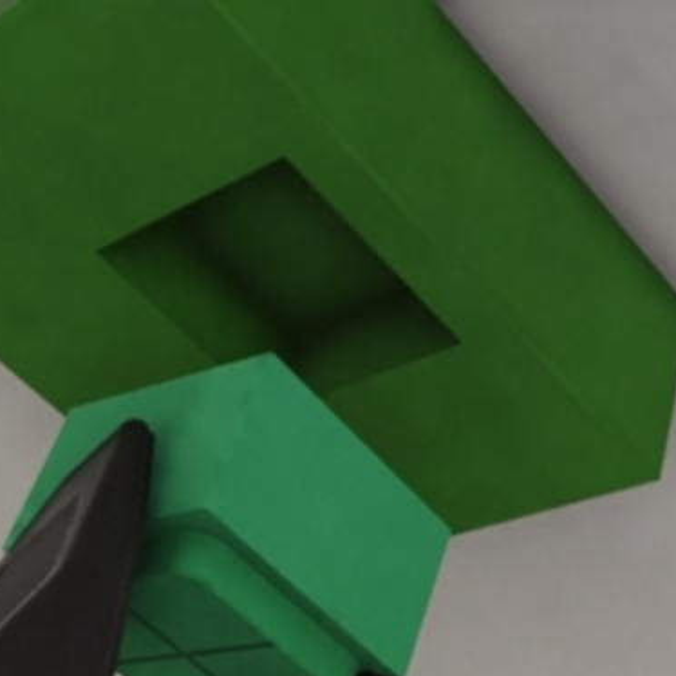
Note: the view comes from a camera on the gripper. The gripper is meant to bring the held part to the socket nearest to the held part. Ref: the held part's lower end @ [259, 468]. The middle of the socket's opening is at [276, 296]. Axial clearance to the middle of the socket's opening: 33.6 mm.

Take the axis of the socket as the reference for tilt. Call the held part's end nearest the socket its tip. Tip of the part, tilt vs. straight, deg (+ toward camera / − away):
4°
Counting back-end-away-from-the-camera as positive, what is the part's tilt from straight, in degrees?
4 degrees
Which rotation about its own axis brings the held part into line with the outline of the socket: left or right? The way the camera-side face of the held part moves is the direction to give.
Left
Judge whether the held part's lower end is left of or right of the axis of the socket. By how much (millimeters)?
6 mm right
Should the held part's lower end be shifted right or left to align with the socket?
Left
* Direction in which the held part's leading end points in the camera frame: [0.30, -0.79, 0.54]
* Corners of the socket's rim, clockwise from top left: [94, 251], [283, 155], [462, 343], [270, 413]
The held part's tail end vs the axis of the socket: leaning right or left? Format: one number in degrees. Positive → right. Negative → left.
-1
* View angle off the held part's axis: 59 degrees
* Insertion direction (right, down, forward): [0.26, -0.76, 0.59]
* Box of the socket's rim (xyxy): [94, 155, 462, 413]
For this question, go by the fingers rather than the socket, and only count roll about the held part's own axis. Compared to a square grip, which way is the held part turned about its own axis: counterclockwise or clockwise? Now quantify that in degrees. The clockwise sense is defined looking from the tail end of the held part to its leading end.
9 degrees clockwise
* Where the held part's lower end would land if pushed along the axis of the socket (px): [338, 257]
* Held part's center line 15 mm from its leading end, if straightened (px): [218, 578]
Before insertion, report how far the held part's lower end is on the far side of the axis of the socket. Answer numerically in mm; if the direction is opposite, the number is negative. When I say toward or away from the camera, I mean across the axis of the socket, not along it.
-11
